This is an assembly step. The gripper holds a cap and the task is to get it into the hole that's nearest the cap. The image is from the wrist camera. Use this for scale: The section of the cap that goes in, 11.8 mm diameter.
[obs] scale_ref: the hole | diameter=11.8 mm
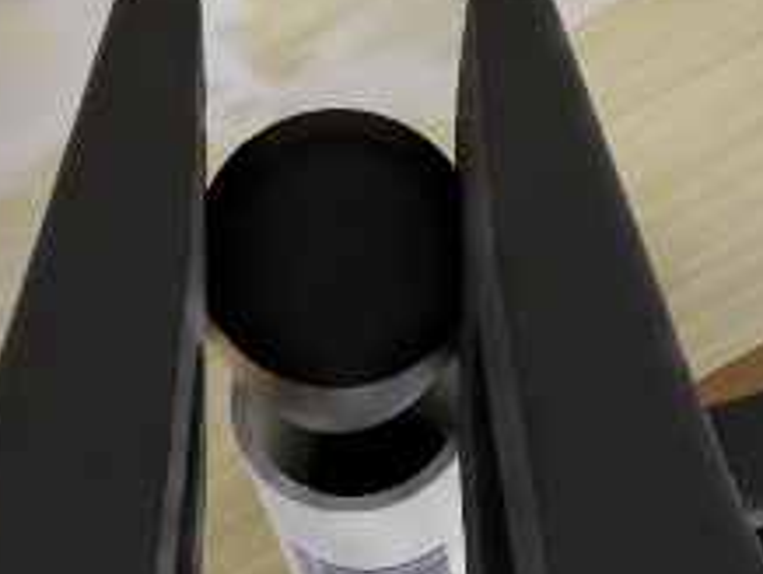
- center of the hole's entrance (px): (354, 392)
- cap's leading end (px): (338, 325)
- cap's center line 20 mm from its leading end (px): (338, 259)
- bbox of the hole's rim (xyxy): [247, 292, 461, 495]
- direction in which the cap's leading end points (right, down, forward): [-0.11, 0.24, 0.96]
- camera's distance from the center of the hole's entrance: 16.4 cm
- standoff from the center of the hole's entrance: 7 mm
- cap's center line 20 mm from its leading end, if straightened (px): (295, 179)
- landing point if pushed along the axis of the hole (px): (350, 366)

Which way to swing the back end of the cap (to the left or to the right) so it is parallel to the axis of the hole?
left

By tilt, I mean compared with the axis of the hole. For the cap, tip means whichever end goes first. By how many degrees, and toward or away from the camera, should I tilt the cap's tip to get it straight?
12.8 degrees, toward the camera.

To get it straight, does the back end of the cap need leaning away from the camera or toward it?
Away from the camera

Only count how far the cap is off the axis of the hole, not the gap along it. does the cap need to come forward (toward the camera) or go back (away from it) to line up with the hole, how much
forward, 2 mm

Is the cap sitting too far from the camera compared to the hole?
Yes
